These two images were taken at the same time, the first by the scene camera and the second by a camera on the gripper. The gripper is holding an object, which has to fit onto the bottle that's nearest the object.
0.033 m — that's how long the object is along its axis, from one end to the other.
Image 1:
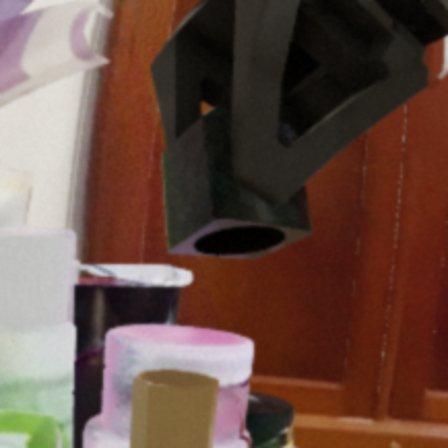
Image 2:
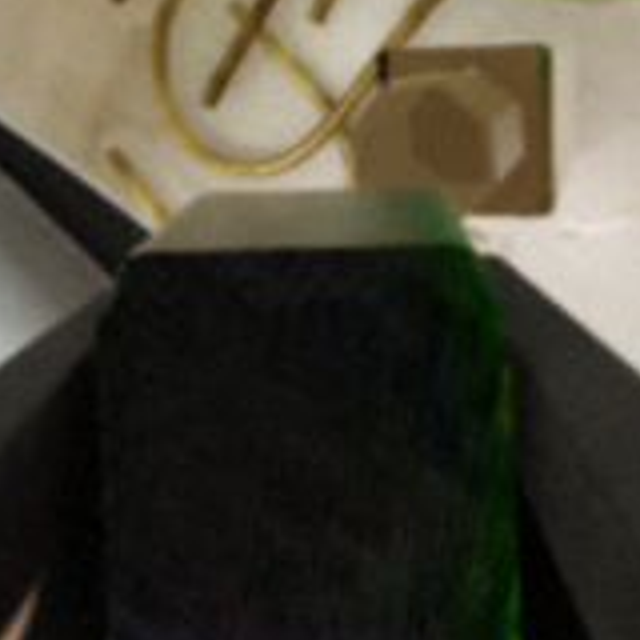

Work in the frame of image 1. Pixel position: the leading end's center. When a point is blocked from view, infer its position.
(239, 241)
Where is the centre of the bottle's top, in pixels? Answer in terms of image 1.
(176, 378)
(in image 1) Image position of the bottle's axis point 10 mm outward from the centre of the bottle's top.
(179, 341)
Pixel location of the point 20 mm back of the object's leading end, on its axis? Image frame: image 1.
(232, 176)
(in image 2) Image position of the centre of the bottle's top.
(420, 153)
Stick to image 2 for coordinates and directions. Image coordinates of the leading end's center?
(321, 335)
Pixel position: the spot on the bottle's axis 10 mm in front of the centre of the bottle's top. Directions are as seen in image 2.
(401, 164)
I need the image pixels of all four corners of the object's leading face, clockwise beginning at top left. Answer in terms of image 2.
(187, 193), (446, 185), (459, 481), (199, 481)
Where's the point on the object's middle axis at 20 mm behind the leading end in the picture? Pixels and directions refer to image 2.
(313, 413)
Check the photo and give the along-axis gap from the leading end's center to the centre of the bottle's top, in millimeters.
38
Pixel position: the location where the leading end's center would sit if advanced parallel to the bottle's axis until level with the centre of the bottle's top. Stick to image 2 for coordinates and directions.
(413, 246)
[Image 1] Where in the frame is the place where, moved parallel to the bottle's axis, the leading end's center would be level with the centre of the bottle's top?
(223, 377)
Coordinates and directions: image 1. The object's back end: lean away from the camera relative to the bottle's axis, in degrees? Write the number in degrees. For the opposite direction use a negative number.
15.4
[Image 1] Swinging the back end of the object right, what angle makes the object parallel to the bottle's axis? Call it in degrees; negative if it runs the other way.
12.0
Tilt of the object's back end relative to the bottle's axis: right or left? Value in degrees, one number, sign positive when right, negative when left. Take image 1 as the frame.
-12.0
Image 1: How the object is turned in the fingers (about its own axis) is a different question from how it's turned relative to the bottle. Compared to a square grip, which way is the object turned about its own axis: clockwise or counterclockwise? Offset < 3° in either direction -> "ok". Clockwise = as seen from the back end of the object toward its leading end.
ok
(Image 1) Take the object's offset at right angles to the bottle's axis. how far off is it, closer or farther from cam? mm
farther, 6 mm
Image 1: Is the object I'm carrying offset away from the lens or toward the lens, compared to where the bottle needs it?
It's offset away from the lens.
